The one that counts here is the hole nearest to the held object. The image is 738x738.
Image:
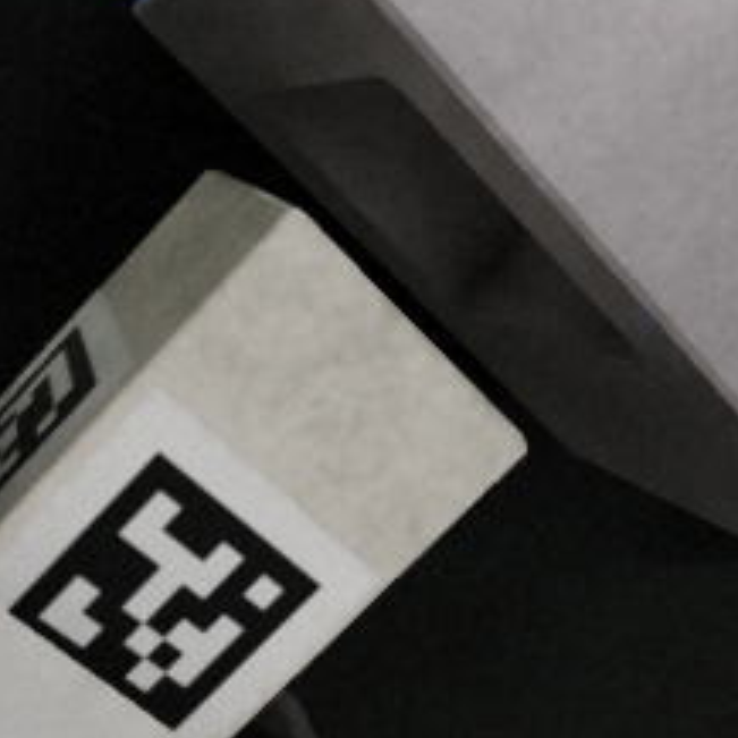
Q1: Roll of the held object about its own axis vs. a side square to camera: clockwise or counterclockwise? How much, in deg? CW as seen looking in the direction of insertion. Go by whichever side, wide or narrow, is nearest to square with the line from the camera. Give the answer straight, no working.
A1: clockwise, 24.0°

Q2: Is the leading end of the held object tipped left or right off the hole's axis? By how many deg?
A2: right, 2.7°

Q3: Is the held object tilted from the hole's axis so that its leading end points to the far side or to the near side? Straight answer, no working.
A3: near side

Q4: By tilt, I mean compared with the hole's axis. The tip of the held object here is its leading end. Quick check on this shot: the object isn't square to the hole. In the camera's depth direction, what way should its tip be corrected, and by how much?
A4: Away from the camera, 4.0°
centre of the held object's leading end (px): x=357, y=292
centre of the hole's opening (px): x=427, y=217
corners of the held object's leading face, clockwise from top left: x=210, y=163, x=296, y=203, x=536, y=448, x=396, y=349
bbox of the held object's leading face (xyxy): [210, 163, 536, 448]
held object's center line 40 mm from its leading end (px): x=70, y=591
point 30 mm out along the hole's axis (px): x=210, y=464
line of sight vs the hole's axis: 75.6°

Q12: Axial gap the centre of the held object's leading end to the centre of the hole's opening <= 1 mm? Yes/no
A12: no
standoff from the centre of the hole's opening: 9.1 mm
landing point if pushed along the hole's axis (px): x=424, y=216
